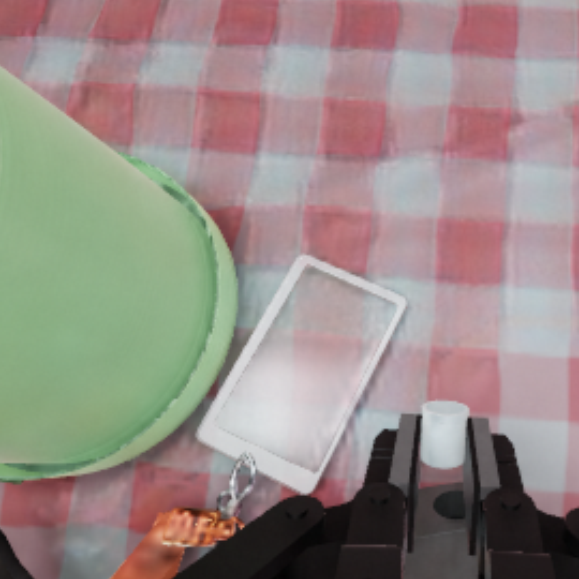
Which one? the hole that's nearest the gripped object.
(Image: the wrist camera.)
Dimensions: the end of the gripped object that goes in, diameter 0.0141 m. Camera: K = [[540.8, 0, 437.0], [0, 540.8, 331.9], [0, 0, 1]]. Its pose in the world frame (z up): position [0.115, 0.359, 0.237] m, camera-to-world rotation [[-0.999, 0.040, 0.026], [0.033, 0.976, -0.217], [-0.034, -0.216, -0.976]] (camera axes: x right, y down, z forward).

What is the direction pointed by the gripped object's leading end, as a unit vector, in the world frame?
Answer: [0.09, 0.92, -0.39]
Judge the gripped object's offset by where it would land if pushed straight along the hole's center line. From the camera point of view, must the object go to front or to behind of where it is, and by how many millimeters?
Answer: To behind, 2.4 mm
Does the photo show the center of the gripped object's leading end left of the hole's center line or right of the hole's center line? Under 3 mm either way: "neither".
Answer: left
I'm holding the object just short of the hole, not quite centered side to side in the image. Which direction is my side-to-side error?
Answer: Leftward.
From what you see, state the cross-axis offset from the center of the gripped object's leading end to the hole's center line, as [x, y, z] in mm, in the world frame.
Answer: [-3.8, -1.3, -2.1]
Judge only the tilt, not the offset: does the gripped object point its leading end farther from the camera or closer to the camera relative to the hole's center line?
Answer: closer
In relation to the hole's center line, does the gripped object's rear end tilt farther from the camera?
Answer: yes
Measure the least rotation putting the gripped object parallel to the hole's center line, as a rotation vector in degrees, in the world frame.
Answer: [-8, 3, 5]
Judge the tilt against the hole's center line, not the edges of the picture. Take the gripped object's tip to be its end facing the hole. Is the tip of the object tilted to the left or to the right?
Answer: The tip is tilted to the left.
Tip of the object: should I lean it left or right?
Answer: Right.
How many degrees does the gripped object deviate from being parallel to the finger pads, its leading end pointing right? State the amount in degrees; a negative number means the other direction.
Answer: 0
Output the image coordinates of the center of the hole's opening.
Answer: (456, 504)
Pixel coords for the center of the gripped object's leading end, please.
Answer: (442, 460)
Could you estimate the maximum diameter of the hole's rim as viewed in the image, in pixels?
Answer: 47 px
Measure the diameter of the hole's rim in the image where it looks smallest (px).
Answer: 29 px
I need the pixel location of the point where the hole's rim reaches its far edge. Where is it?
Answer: (455, 490)
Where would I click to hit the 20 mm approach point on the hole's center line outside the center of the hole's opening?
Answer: (454, 451)
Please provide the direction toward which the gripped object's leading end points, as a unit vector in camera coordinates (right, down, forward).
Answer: [-0.05, 0.98, 0.19]
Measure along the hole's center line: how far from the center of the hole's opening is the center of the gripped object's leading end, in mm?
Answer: 18.3 mm
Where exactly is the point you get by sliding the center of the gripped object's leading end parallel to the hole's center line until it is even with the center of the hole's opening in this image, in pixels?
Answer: (445, 509)
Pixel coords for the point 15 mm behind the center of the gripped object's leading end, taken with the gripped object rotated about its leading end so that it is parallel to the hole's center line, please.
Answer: (440, 417)
